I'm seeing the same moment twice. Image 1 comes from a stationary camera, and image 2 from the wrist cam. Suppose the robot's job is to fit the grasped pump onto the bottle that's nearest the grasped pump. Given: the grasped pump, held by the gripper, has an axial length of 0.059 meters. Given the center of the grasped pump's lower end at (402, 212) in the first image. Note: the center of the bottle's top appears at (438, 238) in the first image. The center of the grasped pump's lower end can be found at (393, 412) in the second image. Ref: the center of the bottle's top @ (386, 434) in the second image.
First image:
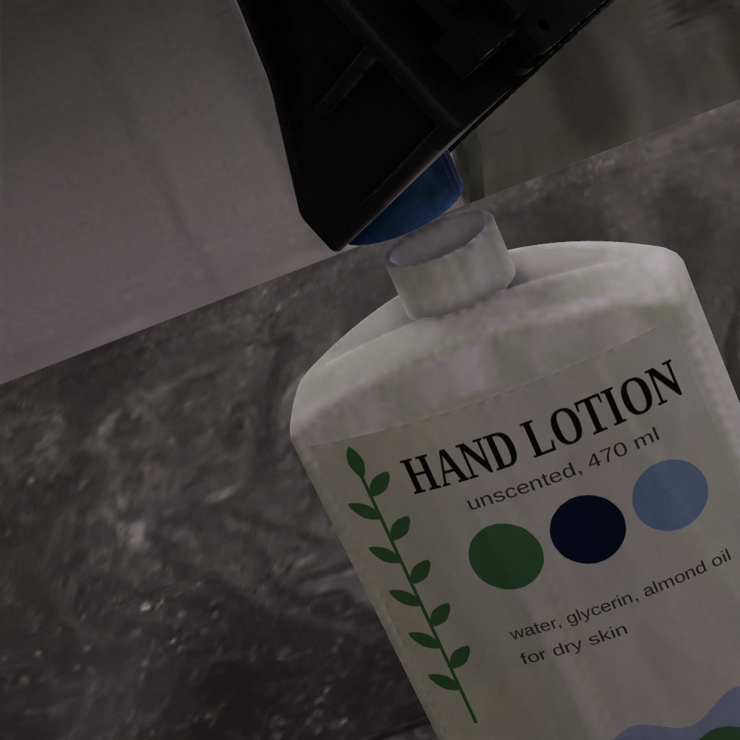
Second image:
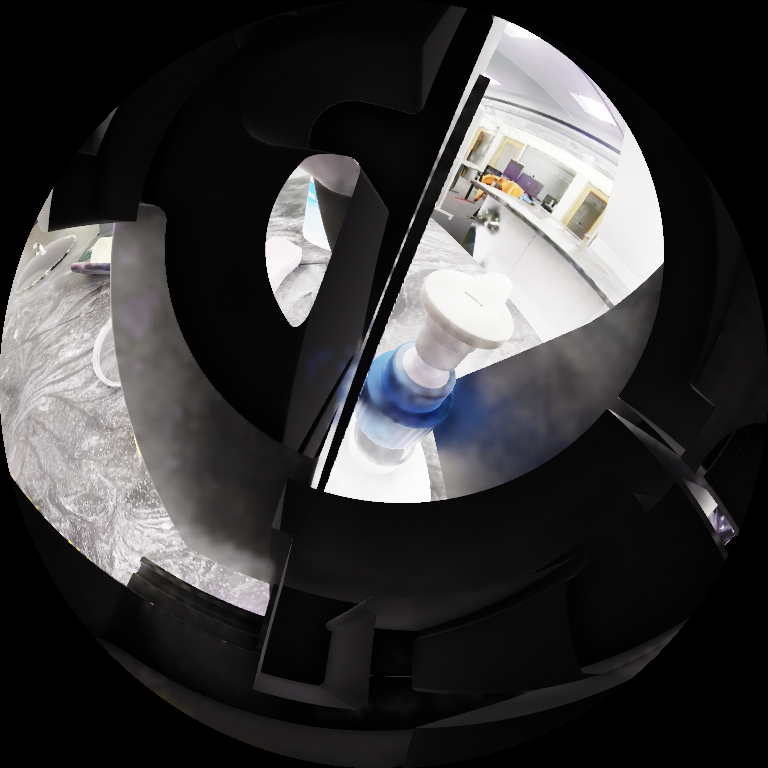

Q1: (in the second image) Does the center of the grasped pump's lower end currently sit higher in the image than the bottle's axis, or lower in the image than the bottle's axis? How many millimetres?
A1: 6 mm higher
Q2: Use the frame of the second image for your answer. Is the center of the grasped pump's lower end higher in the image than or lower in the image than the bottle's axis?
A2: Higher
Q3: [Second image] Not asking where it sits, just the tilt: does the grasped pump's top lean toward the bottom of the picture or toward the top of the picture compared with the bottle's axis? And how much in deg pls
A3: 0°
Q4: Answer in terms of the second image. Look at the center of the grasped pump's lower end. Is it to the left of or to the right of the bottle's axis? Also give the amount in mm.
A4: 1 mm right
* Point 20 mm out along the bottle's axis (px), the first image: (403, 159)
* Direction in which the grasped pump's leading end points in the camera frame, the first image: [0.39, 0.85, 0.36]
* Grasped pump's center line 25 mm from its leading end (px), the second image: (418, 377)
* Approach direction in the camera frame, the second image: [-0.28, 0.51, 0.81]
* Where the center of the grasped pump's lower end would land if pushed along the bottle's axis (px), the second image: (387, 420)
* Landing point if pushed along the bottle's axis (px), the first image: (415, 242)
